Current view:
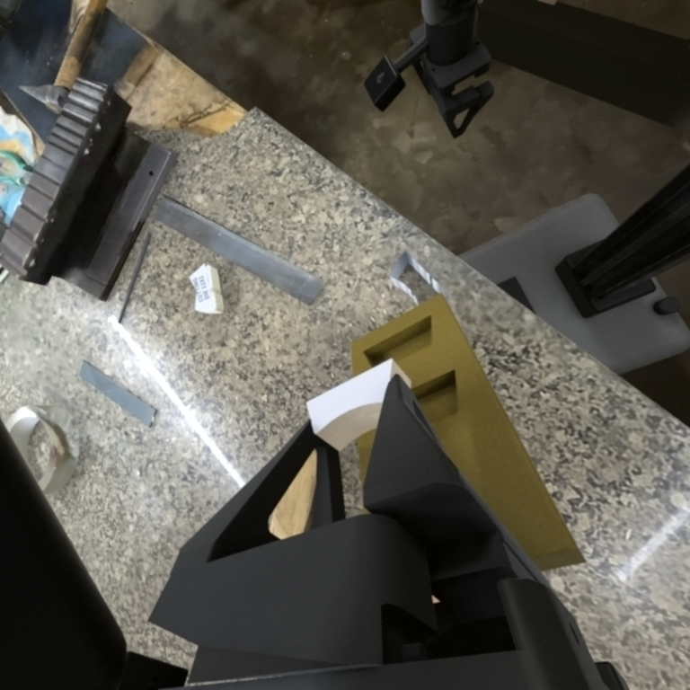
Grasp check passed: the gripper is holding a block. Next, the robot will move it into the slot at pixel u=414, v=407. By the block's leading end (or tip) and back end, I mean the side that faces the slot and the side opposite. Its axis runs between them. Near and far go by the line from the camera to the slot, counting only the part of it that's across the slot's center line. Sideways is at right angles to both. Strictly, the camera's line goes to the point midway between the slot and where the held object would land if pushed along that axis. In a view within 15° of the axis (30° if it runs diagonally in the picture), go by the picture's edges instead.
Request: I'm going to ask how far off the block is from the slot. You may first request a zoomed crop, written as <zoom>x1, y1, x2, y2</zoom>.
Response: <zoom>240, 280, 520, 560</zoom>
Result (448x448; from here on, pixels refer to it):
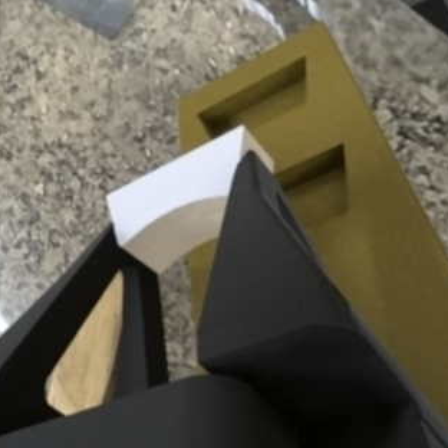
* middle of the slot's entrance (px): [279, 203]
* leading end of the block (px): [207, 221]
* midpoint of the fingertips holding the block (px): [193, 195]
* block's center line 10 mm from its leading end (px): [188, 204]
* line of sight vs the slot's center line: 41 degrees
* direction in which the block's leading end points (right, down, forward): [0.58, 0.61, 0.54]
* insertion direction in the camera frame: [0.57, 0.62, 0.54]

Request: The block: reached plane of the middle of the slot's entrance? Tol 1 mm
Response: no
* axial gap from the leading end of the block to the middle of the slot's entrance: 22 mm
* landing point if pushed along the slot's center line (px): [244, 255]
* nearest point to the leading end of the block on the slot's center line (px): [246, 167]

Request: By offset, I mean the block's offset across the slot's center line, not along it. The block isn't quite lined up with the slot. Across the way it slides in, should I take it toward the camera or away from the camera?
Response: away

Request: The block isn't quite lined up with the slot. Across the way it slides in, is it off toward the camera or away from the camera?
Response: toward
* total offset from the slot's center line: 20 mm
